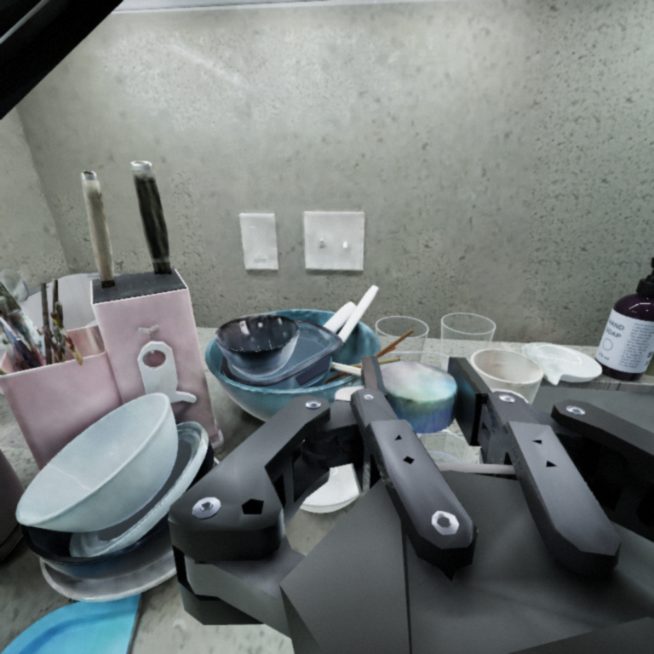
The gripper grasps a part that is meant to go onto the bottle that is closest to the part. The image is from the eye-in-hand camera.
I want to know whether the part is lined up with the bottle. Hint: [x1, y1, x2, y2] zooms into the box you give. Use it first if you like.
[320, 330, 510, 520]
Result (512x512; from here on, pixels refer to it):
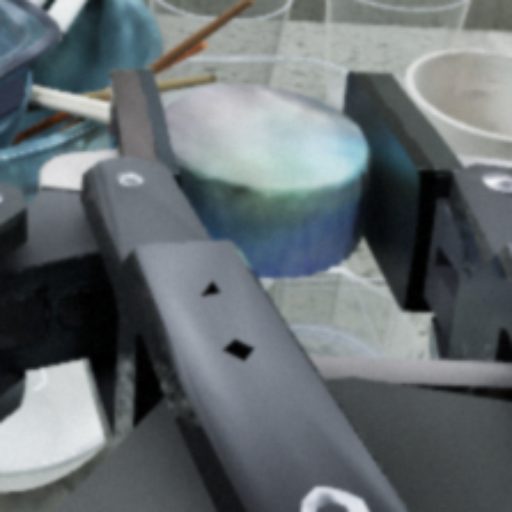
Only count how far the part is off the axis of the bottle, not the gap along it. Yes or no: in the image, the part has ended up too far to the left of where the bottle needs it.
Yes
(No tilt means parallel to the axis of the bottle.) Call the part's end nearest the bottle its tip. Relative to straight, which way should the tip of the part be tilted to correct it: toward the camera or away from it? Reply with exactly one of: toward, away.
away
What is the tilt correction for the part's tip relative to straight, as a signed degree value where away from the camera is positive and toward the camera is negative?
+3°
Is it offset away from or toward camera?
Away
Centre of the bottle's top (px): [331, 322]
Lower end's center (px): [253, 213]
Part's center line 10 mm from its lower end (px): [259, 160]
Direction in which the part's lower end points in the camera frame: [0.00, 0.92, 0.38]
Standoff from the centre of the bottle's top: 17.1 mm
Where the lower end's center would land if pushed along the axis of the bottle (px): [243, 293]
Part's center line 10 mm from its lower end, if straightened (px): [259, 162]
